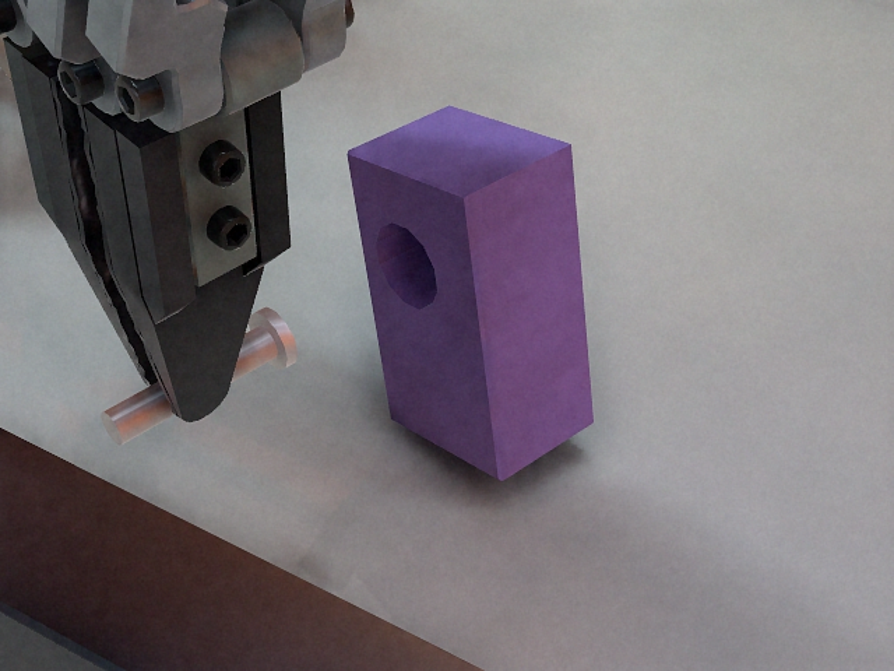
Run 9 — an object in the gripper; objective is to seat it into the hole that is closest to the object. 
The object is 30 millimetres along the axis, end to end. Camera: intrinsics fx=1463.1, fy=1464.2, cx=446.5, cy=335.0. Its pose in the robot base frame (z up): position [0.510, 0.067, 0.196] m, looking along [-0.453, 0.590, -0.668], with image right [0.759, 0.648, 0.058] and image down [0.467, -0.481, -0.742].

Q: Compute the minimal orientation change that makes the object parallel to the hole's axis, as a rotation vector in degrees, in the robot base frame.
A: [-3, 0, 0]

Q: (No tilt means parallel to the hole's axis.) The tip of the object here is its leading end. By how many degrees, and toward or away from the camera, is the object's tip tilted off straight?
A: 2 degrees, toward the camera.

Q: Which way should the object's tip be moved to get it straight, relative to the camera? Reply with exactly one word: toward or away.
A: away

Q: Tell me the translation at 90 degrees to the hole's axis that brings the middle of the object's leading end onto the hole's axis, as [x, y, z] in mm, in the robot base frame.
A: [-4.6, 0.6, -4.5]

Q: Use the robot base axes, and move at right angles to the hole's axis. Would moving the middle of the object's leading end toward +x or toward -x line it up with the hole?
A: -x

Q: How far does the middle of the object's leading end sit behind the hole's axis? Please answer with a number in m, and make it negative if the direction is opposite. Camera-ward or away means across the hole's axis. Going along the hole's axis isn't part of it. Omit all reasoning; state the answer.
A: -0.0065

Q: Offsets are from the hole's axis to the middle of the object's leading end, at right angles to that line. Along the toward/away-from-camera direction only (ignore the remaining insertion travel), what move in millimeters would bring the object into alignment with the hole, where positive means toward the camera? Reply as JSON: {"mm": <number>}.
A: {"mm": -6.5}

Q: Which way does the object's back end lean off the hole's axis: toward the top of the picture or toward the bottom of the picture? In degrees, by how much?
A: 2 degrees down

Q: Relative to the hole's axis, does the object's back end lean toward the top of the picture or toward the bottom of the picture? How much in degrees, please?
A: 2 degrees down
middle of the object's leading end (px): [278, 335]
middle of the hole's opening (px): [406, 266]
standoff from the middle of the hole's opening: 0.0303 m
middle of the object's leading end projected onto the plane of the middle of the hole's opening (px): [425, 259]
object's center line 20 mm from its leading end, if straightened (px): [169, 391]
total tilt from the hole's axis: 3 degrees
